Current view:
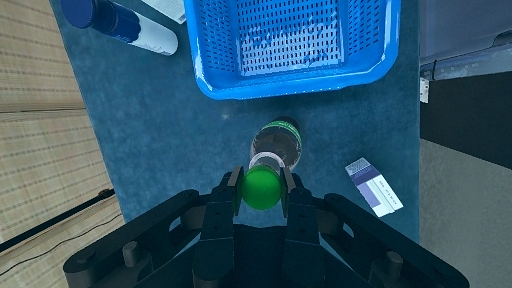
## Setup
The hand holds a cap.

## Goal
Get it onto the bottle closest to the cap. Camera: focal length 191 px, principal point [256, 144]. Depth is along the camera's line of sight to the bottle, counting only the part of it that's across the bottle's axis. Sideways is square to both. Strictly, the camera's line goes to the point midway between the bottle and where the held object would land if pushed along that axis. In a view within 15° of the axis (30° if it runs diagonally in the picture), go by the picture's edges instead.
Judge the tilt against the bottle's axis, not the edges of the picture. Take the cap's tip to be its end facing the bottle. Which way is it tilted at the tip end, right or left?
left
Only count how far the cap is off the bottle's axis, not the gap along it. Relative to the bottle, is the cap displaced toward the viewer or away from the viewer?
Away from the viewer
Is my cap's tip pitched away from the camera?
Yes.
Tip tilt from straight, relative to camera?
13° away from the camera.
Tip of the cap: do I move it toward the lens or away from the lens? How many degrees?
Toward the lens, 13°
